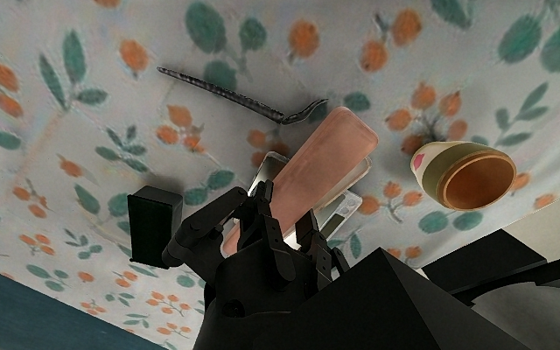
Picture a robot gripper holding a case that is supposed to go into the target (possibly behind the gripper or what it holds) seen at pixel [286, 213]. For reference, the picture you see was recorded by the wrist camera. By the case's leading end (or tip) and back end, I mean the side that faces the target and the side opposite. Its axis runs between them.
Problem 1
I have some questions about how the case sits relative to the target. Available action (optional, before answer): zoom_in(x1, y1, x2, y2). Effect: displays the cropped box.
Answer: zoom_in(140, 0, 470, 330)
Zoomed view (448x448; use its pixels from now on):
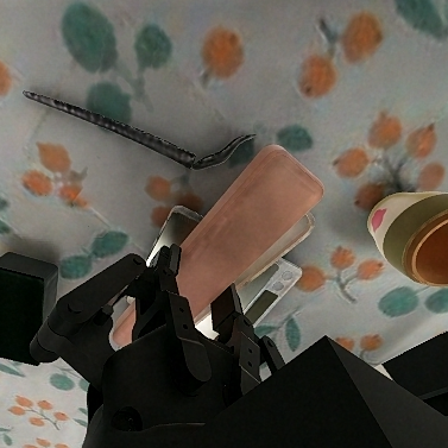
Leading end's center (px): (198, 266)
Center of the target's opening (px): (199, 290)
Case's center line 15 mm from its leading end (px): (198, 278)
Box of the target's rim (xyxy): [111, 183, 316, 361]
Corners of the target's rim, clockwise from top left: (111, 338), (274, 183), (316, 225), (148, 361)
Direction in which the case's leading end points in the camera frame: [0.06, -0.47, 0.88]
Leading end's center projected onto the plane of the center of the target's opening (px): (198, 263)
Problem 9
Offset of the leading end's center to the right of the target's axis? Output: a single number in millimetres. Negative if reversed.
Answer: -0.9
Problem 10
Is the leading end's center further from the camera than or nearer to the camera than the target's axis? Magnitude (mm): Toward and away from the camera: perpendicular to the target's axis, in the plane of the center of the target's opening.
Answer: Nearer, 25.8 mm
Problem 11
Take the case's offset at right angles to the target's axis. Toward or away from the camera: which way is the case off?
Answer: Toward the camera
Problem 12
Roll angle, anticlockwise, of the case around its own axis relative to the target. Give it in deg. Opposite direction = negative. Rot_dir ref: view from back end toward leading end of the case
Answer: +5
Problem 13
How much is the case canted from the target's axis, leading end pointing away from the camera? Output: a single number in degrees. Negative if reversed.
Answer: -2
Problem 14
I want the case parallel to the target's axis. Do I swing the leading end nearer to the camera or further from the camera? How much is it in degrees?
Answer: Further, 2°
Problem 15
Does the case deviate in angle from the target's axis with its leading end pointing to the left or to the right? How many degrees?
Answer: Right, 1°
